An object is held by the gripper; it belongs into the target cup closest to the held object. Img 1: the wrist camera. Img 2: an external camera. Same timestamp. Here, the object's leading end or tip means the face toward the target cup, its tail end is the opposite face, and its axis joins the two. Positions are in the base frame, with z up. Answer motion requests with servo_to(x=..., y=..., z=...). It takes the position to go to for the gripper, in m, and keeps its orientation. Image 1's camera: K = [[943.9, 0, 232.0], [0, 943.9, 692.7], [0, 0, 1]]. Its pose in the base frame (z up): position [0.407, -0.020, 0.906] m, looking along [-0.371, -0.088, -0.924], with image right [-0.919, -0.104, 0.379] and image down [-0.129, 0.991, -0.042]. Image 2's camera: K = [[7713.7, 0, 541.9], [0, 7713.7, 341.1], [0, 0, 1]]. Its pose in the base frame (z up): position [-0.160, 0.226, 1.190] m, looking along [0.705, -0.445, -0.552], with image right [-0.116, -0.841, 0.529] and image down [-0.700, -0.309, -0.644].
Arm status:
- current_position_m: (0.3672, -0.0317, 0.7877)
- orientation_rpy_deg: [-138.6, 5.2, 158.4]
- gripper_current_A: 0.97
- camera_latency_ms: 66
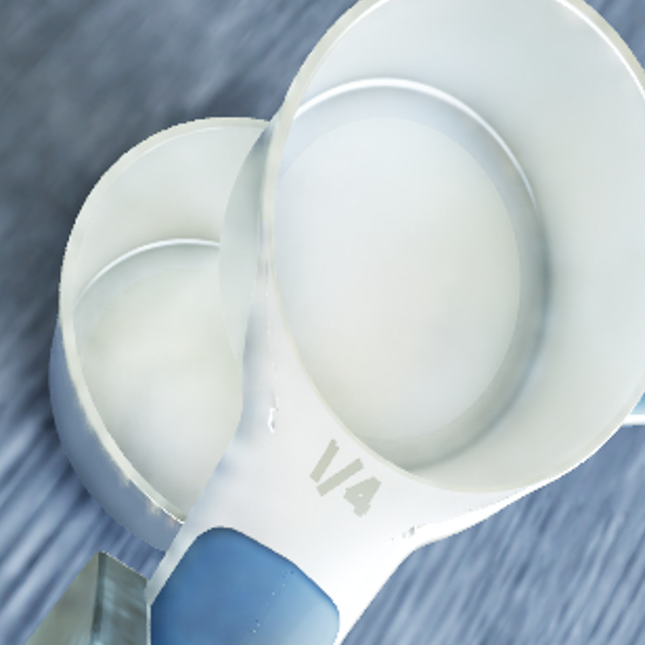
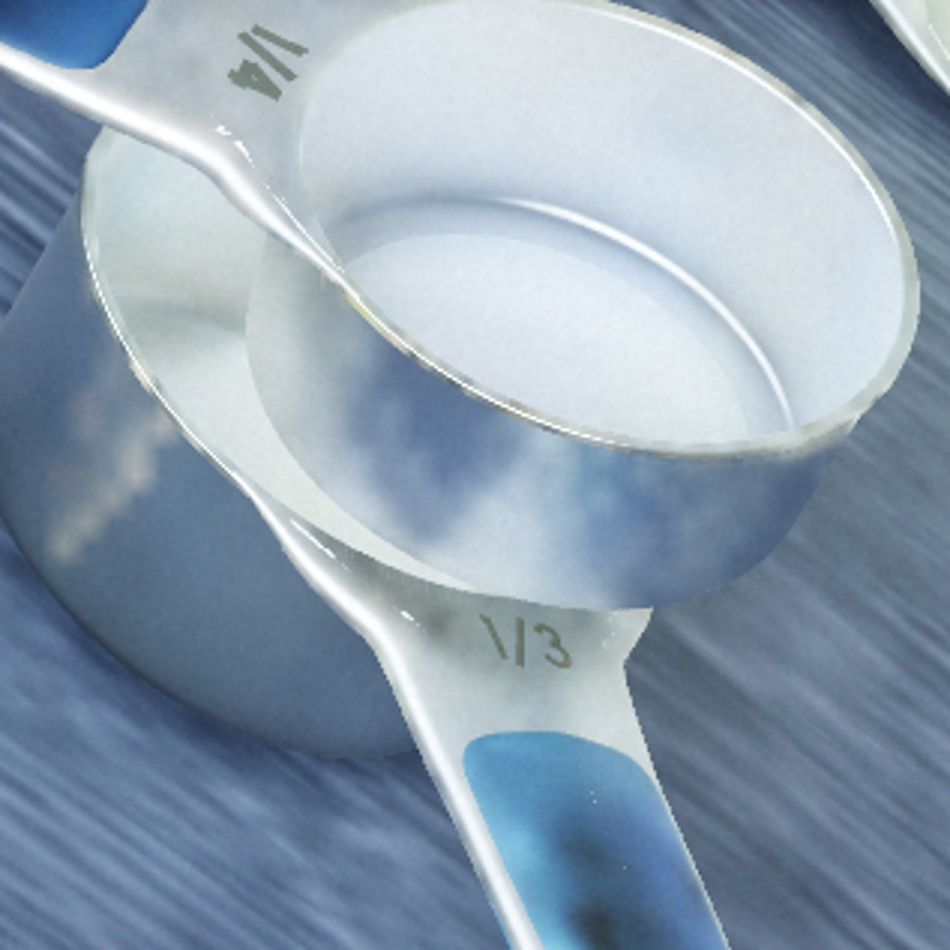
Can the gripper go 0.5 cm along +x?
servo_to(x=0.3722, y=-0.0317, z=0.7877)
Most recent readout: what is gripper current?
0.97 A
